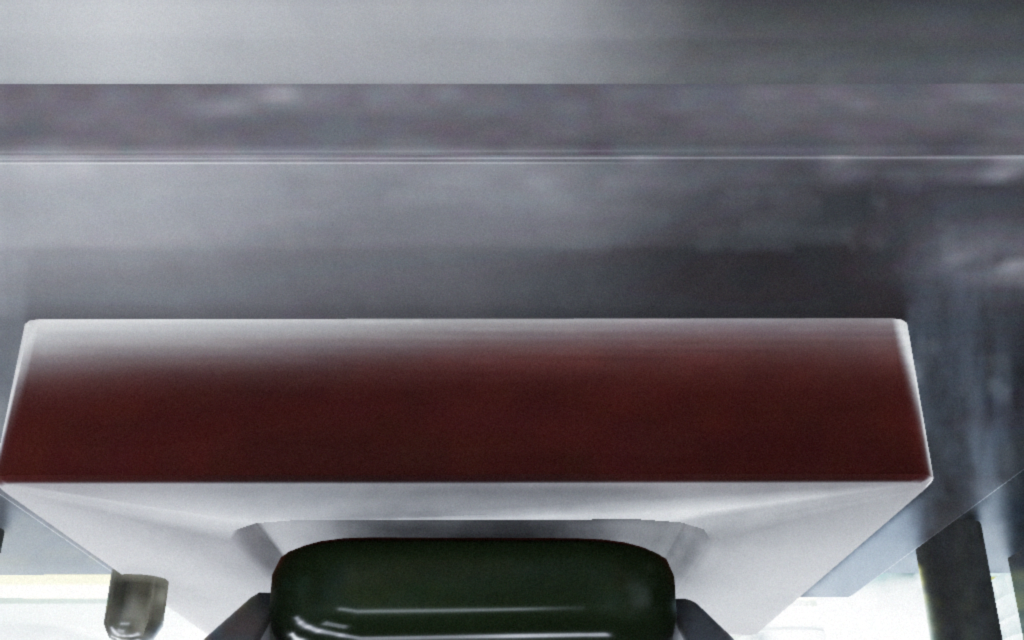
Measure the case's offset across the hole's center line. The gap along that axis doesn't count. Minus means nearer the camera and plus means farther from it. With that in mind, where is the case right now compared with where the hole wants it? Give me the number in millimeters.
-6.2 mm
